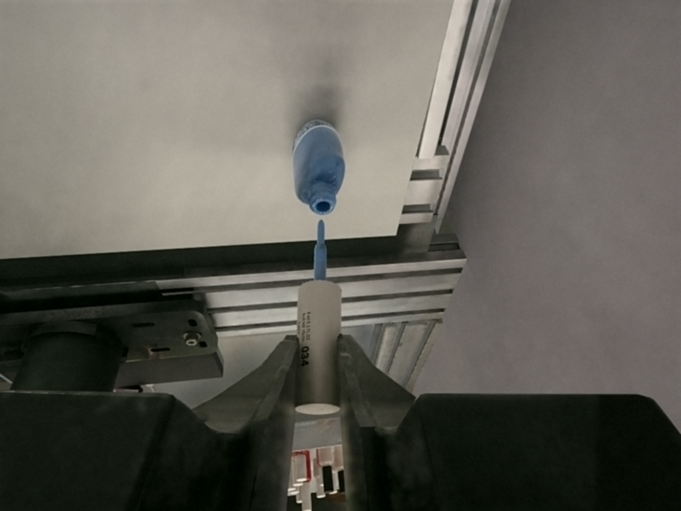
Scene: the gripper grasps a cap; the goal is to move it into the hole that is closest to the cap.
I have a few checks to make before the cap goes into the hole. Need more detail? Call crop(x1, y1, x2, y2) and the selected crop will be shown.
crop(250, 170, 370, 290)
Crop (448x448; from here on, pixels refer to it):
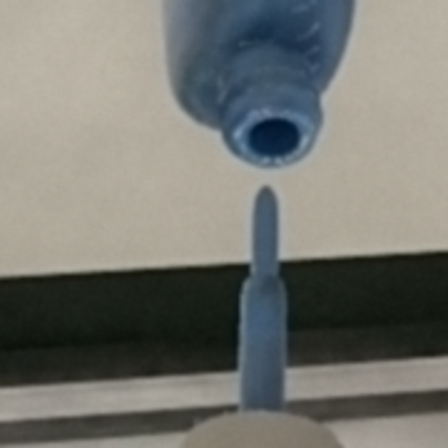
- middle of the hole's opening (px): (274, 138)
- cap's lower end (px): (266, 188)
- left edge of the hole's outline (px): (248, 141)
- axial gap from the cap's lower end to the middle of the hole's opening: 11.4 mm
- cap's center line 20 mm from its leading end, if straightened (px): (282, 319)
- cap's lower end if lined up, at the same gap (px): (283, 203)
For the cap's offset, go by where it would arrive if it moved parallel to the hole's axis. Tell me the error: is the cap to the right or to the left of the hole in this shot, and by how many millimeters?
To the left, 1.7 millimeters
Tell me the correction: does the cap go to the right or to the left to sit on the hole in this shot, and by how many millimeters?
To the right, 1.7 millimeters
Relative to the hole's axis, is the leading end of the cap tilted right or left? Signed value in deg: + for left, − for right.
-6.5
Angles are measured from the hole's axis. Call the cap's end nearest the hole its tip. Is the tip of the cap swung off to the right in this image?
Yes.
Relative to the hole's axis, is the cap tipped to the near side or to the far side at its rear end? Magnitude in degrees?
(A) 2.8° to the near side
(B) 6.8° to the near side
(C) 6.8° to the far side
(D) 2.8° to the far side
C
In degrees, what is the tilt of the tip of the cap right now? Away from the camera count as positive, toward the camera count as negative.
-6.8°
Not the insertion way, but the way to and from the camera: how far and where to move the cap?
2.8 mm farther from the camera
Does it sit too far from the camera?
No.
